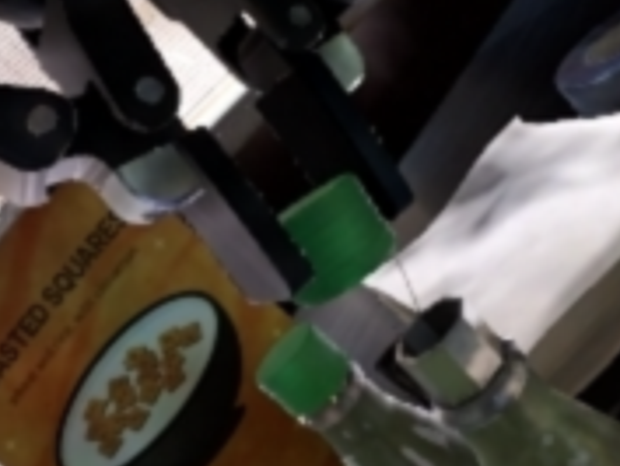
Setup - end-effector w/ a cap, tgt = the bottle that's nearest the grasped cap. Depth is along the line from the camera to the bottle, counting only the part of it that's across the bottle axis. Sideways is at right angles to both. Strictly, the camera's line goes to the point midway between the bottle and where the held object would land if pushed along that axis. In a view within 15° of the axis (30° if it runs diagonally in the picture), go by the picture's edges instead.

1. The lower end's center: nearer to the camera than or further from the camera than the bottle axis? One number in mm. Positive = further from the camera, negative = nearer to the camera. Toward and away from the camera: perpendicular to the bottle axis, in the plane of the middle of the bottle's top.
1
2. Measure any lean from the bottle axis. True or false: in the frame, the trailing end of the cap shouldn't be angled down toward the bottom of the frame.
False
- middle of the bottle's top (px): (429, 328)
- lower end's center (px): (349, 275)
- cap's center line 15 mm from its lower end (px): (309, 216)
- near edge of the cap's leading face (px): (359, 285)
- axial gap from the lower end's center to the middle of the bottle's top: 21 mm
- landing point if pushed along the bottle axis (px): (414, 341)
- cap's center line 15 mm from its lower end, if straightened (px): (298, 227)
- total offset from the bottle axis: 4 mm
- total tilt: 13 degrees
